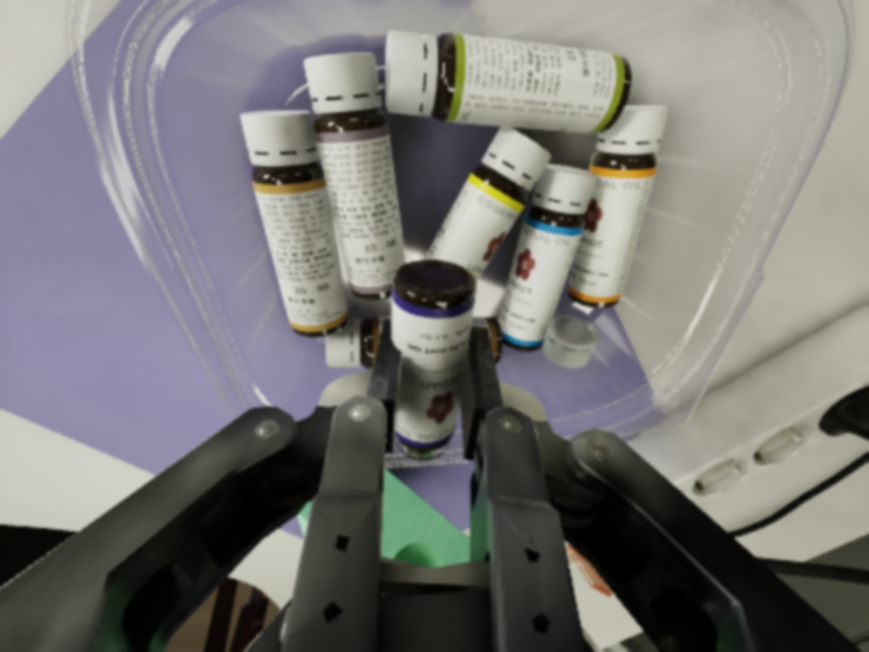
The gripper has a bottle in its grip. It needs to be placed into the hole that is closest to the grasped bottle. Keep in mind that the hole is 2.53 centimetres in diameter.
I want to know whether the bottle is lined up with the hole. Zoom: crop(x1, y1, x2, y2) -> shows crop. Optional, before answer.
crop(210, 160, 660, 610)
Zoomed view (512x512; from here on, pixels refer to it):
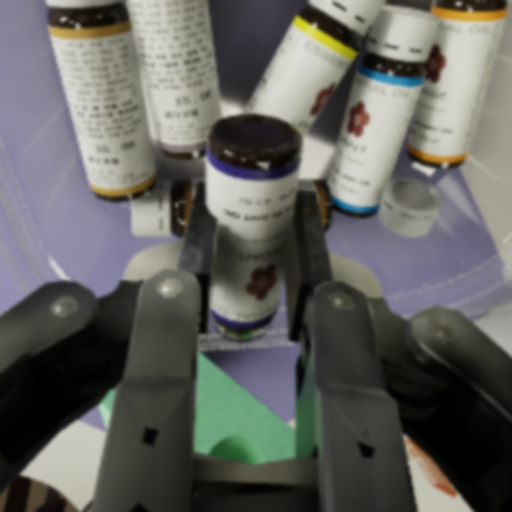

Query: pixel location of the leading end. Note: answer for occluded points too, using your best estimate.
(241, 319)

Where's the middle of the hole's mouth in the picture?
(235, 467)

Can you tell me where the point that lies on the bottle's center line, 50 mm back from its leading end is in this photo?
(250, 199)

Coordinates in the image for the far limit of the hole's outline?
(234, 435)

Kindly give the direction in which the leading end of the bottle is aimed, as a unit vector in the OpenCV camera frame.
[-0.07, 0.83, 0.56]

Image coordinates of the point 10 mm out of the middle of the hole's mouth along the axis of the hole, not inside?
(234, 455)

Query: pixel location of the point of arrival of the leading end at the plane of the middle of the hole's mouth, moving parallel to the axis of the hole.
(244, 435)

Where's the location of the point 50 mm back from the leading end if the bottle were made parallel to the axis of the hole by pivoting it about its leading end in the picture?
(238, 197)

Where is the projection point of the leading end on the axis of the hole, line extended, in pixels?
(229, 352)

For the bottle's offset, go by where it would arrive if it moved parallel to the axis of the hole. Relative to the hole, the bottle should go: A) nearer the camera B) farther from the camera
A

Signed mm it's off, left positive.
-4.2 mm

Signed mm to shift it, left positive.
4.2 mm

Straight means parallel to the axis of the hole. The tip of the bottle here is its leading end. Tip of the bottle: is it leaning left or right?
Left.

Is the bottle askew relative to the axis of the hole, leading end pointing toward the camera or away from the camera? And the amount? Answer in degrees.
Away, 1°

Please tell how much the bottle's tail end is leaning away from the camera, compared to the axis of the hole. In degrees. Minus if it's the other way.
-1
